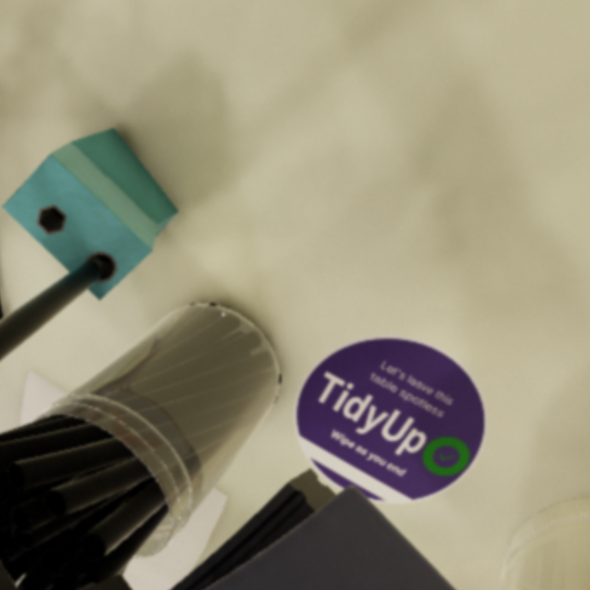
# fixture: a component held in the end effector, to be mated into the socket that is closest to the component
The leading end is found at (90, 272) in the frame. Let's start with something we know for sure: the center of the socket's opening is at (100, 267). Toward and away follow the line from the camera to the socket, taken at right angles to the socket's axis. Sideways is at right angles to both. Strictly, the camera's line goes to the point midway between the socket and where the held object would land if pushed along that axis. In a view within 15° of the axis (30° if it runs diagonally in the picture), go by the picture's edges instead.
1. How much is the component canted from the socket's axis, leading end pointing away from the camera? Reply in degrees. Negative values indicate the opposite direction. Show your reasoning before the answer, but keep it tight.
Leading end at (90, 272)
50 mm back along its center line: (54, 299)
If it were straight, that would be at (71, 310)
The difference has a component of 1.5 px towards the camera
At about 2.16 px/mm, that's 1.5 / 2.16 = 0.7 mm
Its rear end leans asin(0.7 / 50) = 1° that way, so its leading end points away from the camera
Final answer: 1
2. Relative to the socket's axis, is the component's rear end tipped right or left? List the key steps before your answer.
Leading end at (90, 272)
50 mm back along its center line: (54, 299)
If it were straight, that would be at (71, 310)
The difference has a component of 19.9 px left
At about 2.38 px/mm, that's 19.9 / 2.38 = 8.4 mm
Its rear end leans asin(8.4 / 50) = 10° that way, so its leading end points right
Final answer: Left
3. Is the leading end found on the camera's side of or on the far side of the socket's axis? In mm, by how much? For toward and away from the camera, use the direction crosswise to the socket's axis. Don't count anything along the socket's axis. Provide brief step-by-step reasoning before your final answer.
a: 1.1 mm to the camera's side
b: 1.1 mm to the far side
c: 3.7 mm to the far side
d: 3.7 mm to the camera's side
Leading end at (90, 272), socket at (100, 267)
Gap along the axis ≈ 2.6 mm
Pushed straight in, it lands at (91, 270)
Its miss has a component of 7.0 px away from the camera
Scale that way ≈ 1.87 px/mm
Offset = 7.0 / 1.87 = 3.7 mm
Final answer: c
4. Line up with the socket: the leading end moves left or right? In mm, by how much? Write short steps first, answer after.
Leading end at (90, 272), socket at (100, 267)
Gap along the axis ≈ 2.6 mm
Pushed straight in, it lands at (91, 270)
Its miss has a component of 7.5 px left
Scale that way ≈ 1.98 px/mm
Offset = 7.5 / 1.98 = 3.8 mm
Final answer: Right, 3.8 mm
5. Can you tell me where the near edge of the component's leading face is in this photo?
(94, 262)
